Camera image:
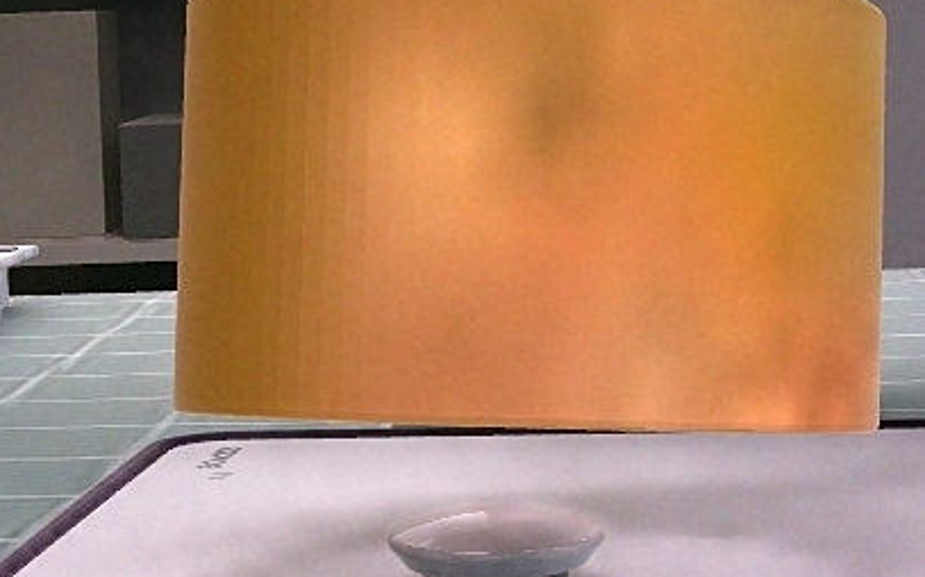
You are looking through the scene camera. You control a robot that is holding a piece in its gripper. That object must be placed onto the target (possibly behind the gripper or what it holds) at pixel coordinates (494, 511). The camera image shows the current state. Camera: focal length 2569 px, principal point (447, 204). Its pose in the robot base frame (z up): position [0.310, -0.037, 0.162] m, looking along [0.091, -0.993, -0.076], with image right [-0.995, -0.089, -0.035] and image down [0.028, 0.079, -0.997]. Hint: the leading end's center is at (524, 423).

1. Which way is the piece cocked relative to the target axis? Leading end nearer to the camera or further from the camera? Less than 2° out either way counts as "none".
Nearer

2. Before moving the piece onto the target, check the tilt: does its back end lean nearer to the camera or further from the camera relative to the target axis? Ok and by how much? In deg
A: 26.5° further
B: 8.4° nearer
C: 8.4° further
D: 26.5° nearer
C

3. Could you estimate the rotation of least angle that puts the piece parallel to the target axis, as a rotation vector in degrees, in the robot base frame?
[-9, 3, 0]

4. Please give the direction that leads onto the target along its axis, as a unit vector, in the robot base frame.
[0.00, 0.00, -1.00]

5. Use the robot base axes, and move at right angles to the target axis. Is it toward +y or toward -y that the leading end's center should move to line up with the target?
+y

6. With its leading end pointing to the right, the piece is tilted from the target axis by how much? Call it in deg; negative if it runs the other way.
-3.4

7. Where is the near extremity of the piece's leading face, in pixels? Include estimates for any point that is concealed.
(530, 429)

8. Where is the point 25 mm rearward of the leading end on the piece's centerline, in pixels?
(529, 239)

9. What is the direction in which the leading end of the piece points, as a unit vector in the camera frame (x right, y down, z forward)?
[-0.03, 1.00, -0.07]

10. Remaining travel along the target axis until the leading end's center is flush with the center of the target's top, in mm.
11.3 mm

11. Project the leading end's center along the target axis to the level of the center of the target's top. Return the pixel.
(527, 505)
